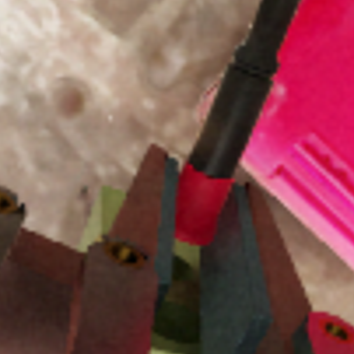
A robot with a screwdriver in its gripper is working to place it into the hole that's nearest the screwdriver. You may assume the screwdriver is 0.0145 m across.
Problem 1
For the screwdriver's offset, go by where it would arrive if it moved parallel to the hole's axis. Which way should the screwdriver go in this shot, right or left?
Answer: It should go left.
